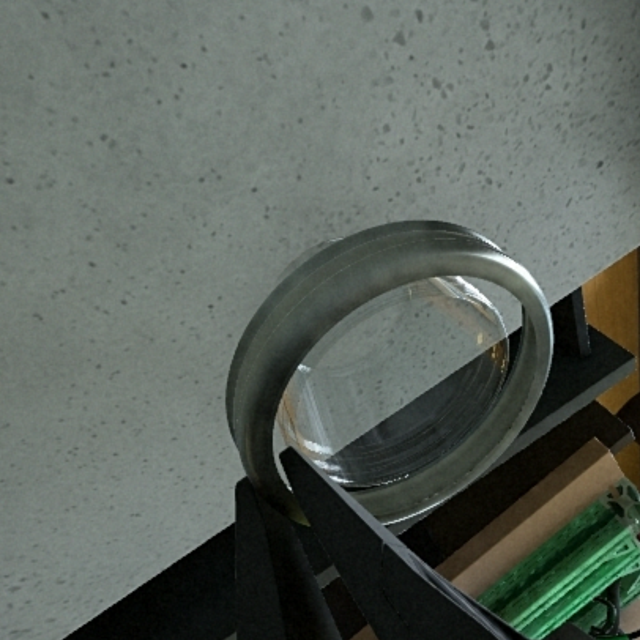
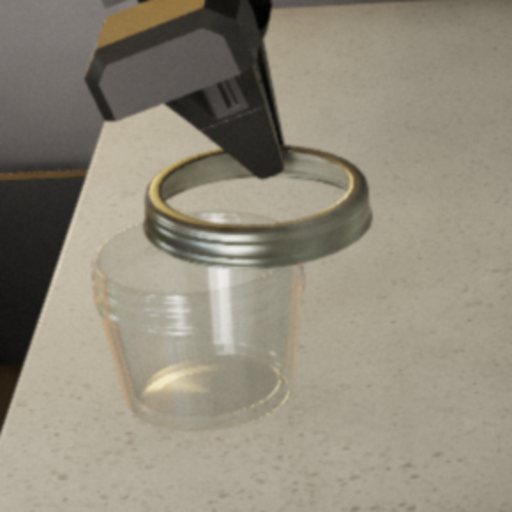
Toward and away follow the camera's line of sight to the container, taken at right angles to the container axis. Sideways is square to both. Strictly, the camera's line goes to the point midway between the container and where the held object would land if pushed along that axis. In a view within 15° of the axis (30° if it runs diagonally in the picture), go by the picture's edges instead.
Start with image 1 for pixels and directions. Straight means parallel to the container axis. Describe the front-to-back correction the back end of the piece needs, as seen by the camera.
Leaning away from the camera
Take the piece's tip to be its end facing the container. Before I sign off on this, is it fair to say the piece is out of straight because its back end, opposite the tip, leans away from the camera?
No
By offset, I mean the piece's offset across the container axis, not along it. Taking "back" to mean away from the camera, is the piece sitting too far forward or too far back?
too far forward
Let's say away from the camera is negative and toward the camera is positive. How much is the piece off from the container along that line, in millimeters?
+25.5 mm
